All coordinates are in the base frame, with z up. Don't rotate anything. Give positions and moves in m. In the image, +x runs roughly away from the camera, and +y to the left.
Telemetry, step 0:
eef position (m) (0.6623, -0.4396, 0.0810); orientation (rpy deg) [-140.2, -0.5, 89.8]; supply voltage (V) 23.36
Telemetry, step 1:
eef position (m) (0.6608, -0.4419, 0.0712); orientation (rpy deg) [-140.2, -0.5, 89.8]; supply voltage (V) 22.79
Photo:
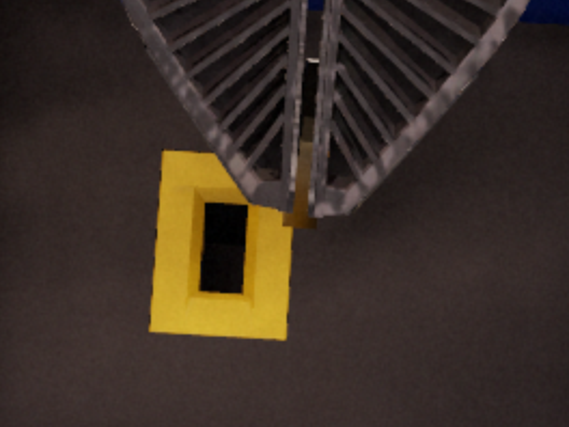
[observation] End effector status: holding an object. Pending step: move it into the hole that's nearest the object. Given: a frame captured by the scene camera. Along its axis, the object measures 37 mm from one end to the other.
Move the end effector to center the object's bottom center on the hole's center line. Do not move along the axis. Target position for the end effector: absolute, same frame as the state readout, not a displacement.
(0.6595, -0.4320, 0.0712)

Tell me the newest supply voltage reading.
22.79 V

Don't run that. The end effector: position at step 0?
(0.6623, -0.4396, 0.0810)
